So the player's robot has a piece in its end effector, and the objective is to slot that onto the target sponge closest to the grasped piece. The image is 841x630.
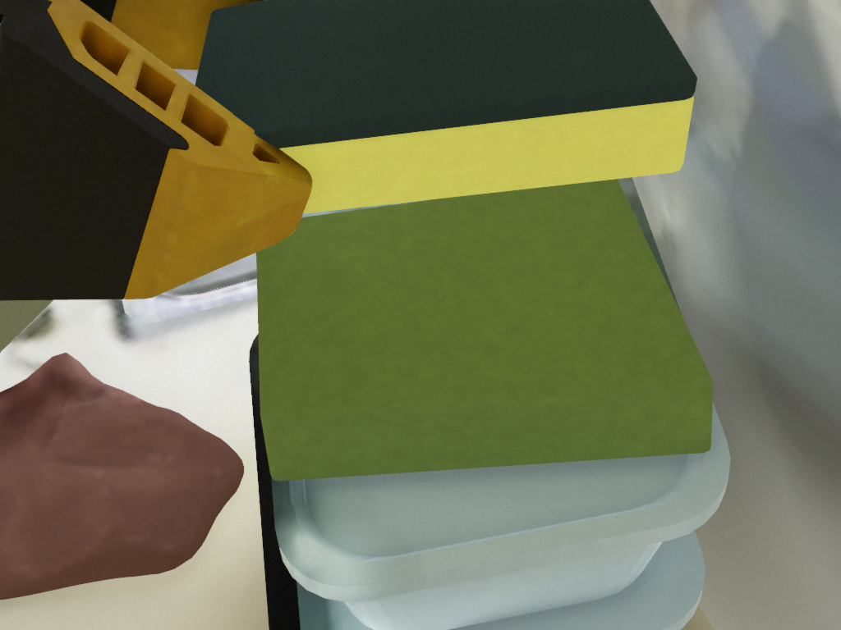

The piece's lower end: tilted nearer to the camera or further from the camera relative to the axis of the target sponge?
Nearer
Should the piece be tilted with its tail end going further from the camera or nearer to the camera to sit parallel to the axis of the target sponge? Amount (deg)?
Nearer, 12 deg
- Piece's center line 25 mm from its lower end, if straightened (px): (425, 36)
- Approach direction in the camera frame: [0.05, 0.68, 0.74]
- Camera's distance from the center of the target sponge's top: 34.4 cm
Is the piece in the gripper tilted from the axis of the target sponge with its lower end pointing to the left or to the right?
Right
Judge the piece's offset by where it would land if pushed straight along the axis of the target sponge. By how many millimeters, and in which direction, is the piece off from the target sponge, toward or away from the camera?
9.4 mm away from the camera
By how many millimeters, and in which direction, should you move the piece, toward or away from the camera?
9.4 mm toward the camera
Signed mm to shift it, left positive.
-5.7 mm
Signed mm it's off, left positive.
5.7 mm
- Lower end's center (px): (430, 126)
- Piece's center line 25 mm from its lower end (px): (411, 26)
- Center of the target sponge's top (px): (463, 297)
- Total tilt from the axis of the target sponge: 14 deg
